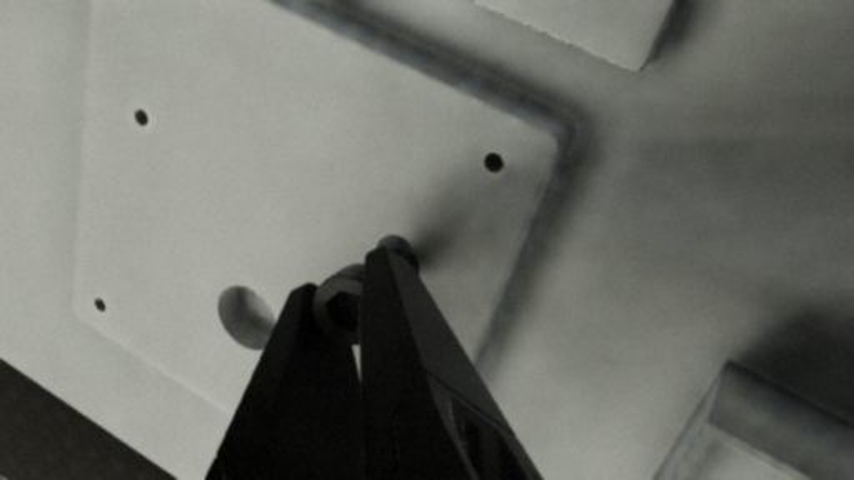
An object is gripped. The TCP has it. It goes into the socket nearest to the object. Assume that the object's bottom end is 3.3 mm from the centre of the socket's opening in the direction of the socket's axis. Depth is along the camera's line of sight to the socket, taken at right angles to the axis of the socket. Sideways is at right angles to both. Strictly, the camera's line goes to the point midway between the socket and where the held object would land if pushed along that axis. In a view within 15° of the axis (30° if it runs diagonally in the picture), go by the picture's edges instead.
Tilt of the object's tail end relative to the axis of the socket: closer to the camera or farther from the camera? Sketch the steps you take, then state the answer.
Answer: Leading end at (400, 267)
20 mm back along its center line: (363, 297)
If it were straight, that would be at (349, 311)
The difference has a component of 18.1 px closer to the camera
At about 4.04 px/mm, that's 18.1 / 4.04 = 4.5 mm
Its tail end leans asin(4.5 / 20) = 13° that way, so its leading end points farther from the camera
=> Closer
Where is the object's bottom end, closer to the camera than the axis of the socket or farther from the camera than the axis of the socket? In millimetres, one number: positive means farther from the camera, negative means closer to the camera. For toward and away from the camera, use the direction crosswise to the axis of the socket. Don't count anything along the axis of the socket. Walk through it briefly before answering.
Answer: Leading end at (400, 267), socket at (395, 255)
Gap along the axis ≈ 3.3 mm
Pushed straight in, it lands at (408, 261)
Its miss has a component of 5.9 px closer to the camera
Scale that way ≈ 3.79 px/mm
Offset = 5.9 / 3.79 = 1.6 mm
=> -1.6
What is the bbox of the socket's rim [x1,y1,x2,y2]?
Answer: [377, 235, 414, 274]
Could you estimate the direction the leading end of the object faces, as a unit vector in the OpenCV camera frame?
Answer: [0.31, -0.24, 0.92]
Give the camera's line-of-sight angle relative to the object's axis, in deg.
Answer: 26°
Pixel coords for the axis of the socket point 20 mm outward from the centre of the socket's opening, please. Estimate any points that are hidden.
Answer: (344, 296)
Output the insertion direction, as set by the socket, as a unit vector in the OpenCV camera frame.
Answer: [0.45, -0.38, 0.81]
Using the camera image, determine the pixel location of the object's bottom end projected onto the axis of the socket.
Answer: (387, 261)
